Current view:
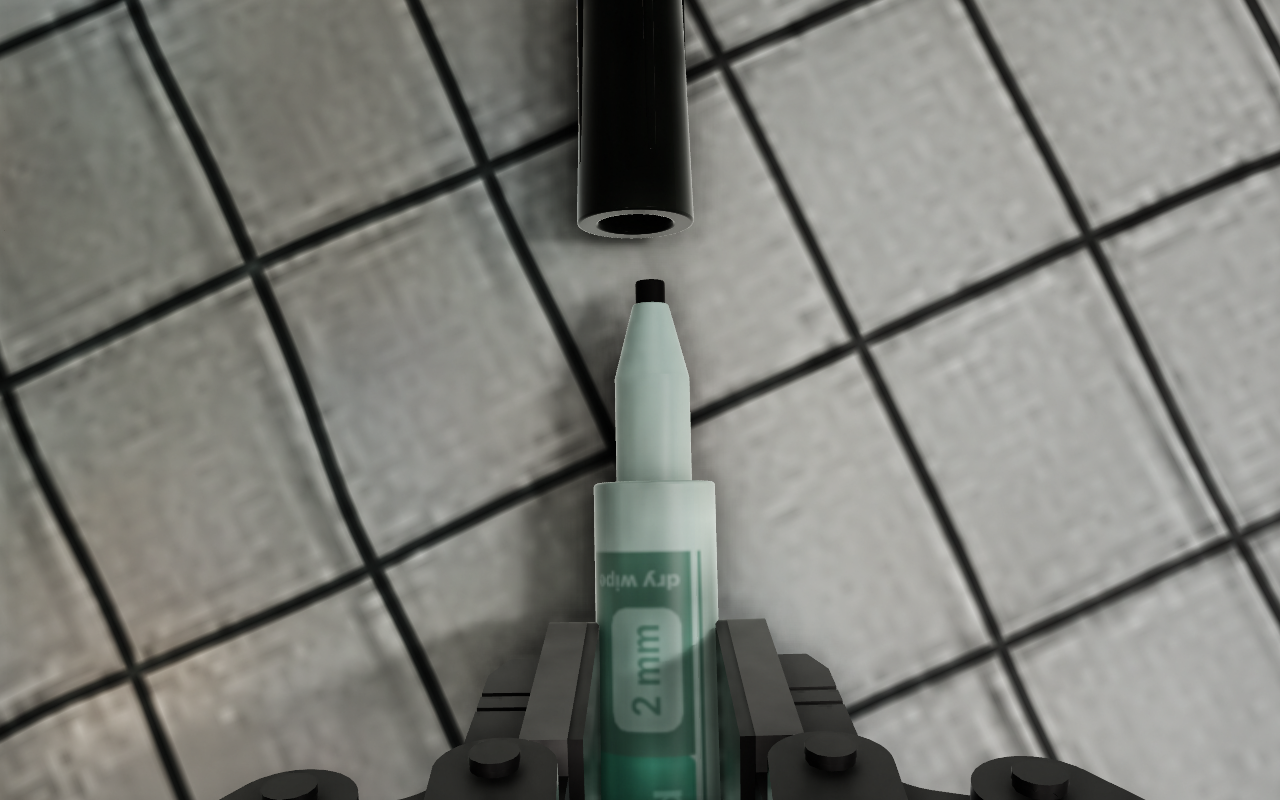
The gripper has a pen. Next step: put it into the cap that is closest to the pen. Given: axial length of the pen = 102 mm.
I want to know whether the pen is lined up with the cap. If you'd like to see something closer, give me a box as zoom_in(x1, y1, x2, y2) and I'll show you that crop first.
zoom_in(470, 160, 780, 470)
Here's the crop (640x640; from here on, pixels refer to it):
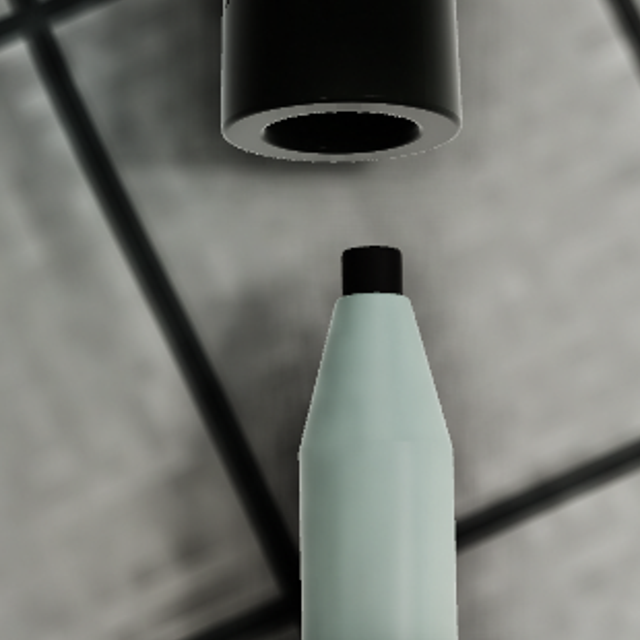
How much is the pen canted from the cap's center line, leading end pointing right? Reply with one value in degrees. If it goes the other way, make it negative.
0.0
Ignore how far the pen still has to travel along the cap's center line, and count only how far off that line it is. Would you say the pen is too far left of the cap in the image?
No
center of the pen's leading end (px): (371, 252)
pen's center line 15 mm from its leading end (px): (376, 479)
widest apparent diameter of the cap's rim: 154 px
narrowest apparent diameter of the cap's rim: 40 px
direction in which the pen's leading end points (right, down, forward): [-0.02, -0.99, 0.11]
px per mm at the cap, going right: 15.2
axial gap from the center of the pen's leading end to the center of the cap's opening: 8 mm
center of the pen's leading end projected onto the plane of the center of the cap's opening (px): (369, 133)
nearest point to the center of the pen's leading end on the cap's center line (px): (344, 252)
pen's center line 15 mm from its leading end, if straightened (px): (376, 479)
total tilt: 0.2°
